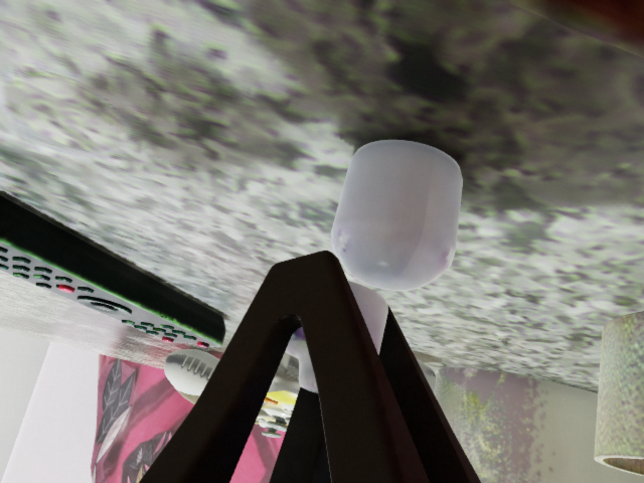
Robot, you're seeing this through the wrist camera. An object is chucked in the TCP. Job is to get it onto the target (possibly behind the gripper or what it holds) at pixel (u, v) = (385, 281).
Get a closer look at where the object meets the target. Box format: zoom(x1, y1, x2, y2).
zoom(240, 150, 530, 440)
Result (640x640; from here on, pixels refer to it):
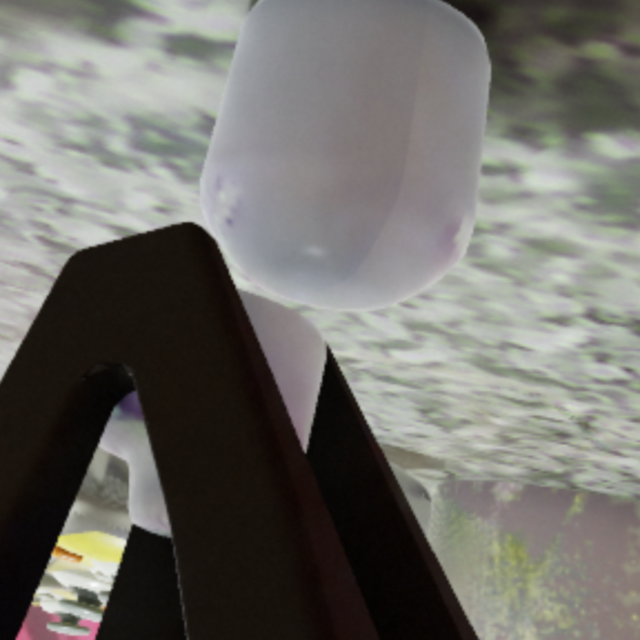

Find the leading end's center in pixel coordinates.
[213, 321]

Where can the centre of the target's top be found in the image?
[319, 291]

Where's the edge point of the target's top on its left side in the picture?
[239, 275]

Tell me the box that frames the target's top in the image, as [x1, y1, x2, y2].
[241, 263, 399, 317]

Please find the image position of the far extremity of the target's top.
[313, 312]

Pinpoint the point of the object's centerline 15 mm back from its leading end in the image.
[182, 468]

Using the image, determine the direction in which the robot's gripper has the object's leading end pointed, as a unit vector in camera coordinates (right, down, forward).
[0.20, -0.89, 0.41]

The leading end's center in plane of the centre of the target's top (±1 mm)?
No

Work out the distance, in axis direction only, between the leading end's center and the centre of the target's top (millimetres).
7.9 mm

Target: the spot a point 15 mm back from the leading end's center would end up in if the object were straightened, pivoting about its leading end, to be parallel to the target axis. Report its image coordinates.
[182, 471]

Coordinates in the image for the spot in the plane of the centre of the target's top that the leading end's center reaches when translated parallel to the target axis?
[229, 245]

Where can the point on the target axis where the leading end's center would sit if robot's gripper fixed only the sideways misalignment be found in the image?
[306, 363]

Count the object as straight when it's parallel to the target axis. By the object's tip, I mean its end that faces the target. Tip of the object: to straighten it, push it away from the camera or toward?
Toward

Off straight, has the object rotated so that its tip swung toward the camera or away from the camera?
Away from the camera

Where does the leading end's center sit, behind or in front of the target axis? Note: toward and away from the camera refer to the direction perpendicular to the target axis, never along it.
In front

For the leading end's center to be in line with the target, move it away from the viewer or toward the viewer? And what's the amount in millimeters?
Away, 9.3 mm
